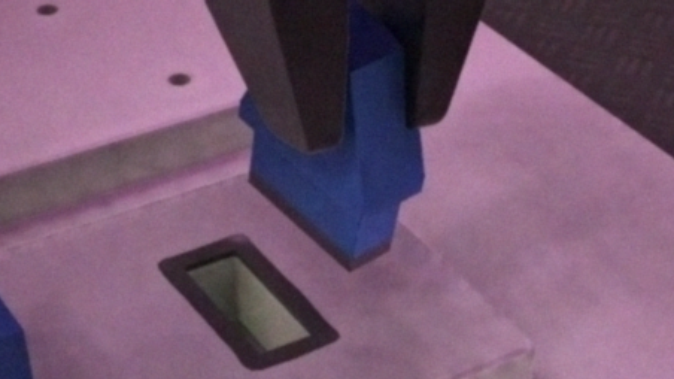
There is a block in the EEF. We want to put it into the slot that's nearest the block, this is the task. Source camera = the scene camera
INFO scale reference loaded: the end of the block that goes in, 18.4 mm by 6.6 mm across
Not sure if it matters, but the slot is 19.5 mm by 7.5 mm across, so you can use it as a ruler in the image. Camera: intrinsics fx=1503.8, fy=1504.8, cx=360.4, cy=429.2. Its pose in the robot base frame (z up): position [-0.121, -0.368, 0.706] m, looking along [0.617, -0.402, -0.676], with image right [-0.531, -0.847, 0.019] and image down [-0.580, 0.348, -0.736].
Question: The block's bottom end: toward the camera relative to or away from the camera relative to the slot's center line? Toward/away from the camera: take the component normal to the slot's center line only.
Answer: Away
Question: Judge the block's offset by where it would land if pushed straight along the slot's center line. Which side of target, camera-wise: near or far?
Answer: Far.
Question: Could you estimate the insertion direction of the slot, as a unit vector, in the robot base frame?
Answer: [0.00, 0.00, -1.00]
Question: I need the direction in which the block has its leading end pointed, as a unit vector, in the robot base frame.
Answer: [0.19, 0.04, -0.98]
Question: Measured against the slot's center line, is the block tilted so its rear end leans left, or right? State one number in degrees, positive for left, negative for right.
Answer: -7.2
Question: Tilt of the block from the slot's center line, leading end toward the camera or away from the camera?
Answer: Away
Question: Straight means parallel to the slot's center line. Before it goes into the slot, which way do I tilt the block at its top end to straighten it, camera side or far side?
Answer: Far side
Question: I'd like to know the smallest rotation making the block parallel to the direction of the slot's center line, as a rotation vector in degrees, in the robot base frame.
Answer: [-2, 11, 0]
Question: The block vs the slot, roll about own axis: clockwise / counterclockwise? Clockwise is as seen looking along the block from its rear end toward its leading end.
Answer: Counterclockwise
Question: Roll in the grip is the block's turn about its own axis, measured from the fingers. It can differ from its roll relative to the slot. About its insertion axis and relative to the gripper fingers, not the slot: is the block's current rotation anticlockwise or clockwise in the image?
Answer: anticlockwise
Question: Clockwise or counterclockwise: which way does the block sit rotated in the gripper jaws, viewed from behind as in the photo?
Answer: Counterclockwise
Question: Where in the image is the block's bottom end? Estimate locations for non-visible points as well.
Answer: (318, 215)
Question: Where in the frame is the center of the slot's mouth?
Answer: (246, 299)
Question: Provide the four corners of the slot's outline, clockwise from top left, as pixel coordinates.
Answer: (181, 267), (235, 248), (316, 333), (259, 354)
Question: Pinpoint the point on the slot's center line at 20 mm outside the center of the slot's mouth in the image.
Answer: (241, 155)
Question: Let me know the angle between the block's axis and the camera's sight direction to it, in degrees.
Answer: 47.8°
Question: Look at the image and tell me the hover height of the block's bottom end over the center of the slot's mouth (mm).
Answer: 8.2 mm
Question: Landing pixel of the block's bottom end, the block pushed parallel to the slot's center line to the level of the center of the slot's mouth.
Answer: (318, 271)
